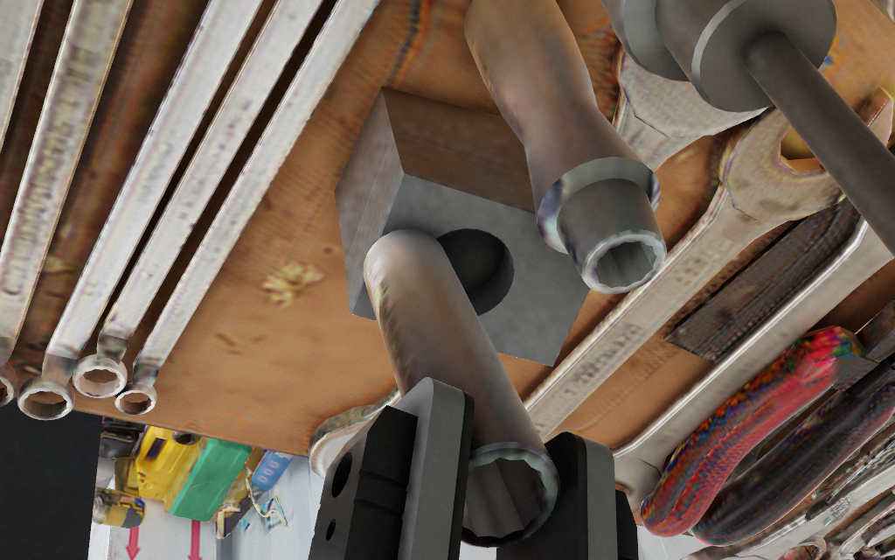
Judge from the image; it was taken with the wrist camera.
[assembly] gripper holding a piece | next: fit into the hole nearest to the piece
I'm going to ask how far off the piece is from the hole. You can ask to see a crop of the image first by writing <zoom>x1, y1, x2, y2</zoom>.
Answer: <zoom>240, 180, 580, 520</zoom>
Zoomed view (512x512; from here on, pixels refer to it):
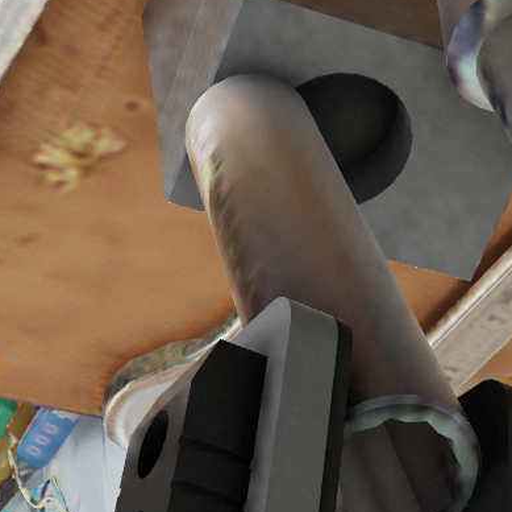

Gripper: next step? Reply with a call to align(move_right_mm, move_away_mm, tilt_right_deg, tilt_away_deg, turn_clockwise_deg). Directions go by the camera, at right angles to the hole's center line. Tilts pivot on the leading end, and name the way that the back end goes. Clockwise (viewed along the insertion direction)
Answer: align(12.8, 6.3, -4, 3, 0)
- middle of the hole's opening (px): (338, 142)
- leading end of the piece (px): (249, 134)
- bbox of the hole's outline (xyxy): [262, 72, 412, 208]
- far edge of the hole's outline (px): (354, 205)
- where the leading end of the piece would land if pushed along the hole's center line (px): (248, 129)
